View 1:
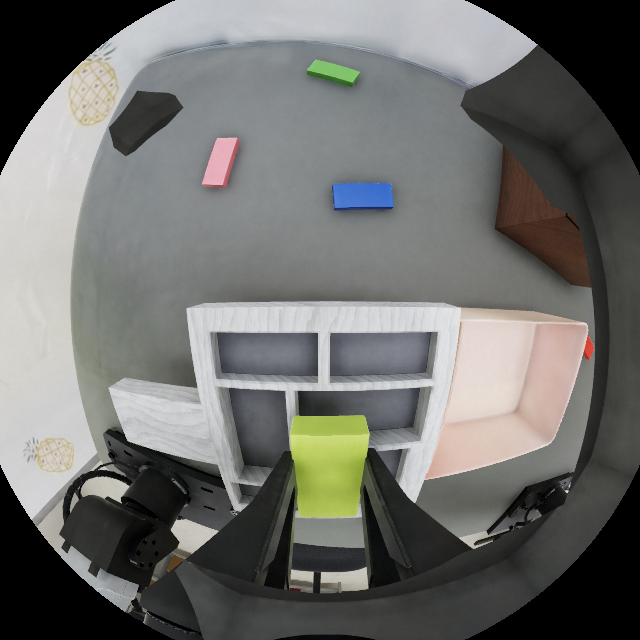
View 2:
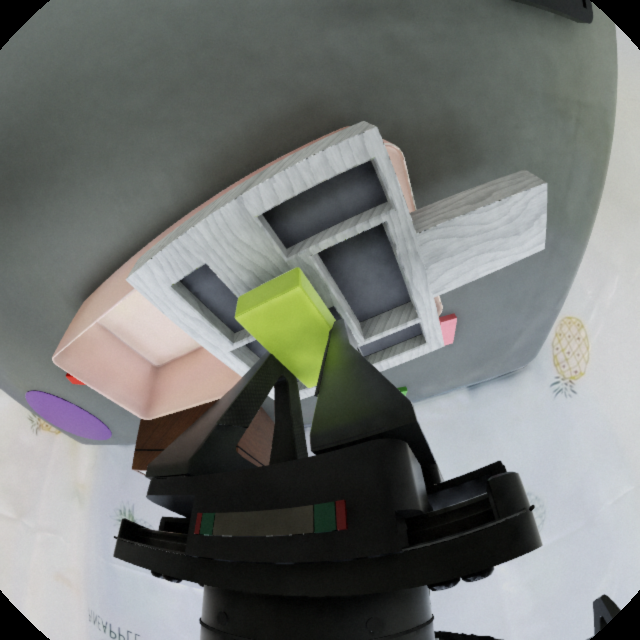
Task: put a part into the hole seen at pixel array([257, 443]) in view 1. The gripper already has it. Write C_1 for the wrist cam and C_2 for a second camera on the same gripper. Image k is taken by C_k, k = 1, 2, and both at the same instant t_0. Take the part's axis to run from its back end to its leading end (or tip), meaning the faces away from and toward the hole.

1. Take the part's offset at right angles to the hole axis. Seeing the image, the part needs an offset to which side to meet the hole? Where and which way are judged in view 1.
The left
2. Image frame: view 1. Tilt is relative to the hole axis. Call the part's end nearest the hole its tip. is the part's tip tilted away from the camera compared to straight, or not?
no
